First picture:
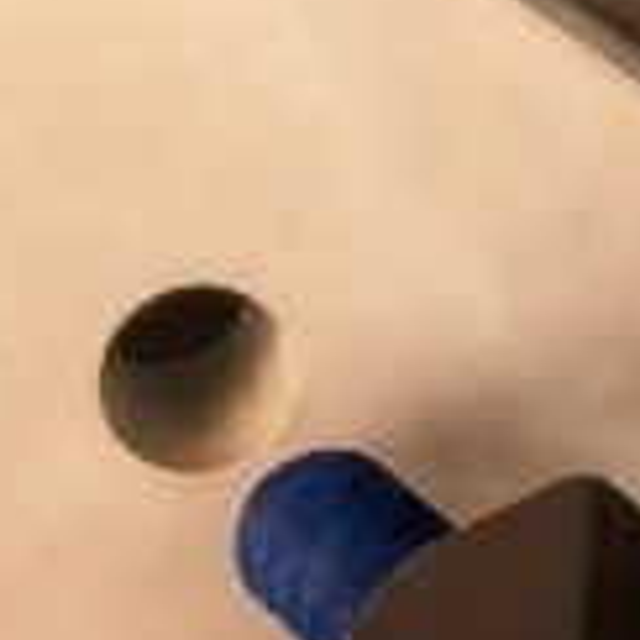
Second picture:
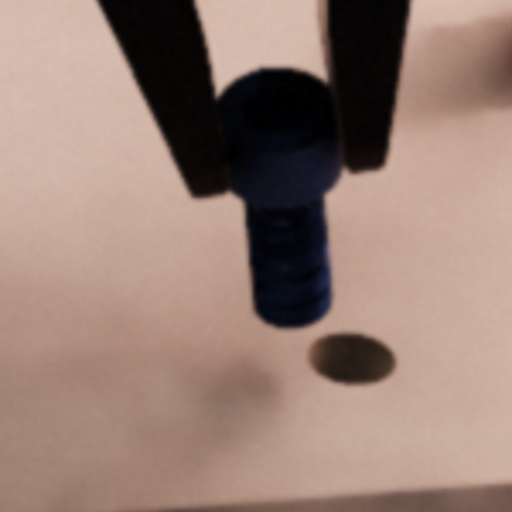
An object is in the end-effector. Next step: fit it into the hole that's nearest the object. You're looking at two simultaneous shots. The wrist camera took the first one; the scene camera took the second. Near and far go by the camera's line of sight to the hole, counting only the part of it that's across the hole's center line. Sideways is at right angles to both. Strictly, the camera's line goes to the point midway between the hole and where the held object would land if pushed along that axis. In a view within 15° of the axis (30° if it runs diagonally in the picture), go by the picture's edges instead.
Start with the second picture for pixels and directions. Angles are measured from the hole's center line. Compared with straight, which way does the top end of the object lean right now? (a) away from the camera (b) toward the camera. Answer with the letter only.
b

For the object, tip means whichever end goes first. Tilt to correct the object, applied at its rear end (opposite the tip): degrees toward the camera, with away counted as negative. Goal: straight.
-11°

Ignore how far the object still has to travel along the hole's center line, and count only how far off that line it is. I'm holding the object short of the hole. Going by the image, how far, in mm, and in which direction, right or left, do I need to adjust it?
7 mm, right

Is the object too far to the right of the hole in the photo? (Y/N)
N

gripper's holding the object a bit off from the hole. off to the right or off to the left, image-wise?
to the left

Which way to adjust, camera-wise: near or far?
Far.

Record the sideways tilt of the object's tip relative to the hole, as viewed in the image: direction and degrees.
Right, 8°

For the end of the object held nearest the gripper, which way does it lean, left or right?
left

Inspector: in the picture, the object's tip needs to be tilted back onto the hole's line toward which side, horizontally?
Left
